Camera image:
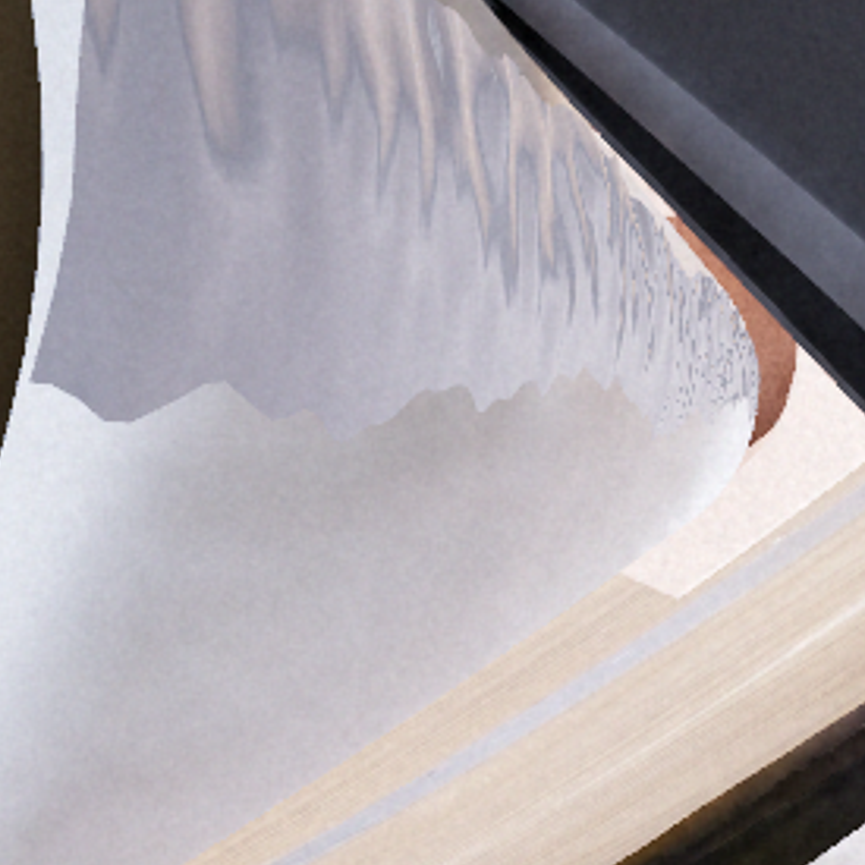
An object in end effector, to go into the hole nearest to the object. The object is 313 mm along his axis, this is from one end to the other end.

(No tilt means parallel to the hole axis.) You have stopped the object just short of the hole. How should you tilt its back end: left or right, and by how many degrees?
Left, 2°
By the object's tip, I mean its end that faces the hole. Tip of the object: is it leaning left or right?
Left.
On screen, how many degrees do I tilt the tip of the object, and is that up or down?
6°, up
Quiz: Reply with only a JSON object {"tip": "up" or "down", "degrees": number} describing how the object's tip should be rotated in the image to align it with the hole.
{"tip": "up", "degrees": 6}
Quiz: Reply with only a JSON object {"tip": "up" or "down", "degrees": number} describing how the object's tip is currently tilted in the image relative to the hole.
{"tip": "down", "degrees": 6}
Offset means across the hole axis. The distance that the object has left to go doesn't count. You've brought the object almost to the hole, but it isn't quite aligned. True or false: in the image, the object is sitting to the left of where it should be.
True
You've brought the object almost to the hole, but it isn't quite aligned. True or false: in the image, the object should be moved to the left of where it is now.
False
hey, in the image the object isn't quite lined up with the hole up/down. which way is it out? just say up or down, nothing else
down
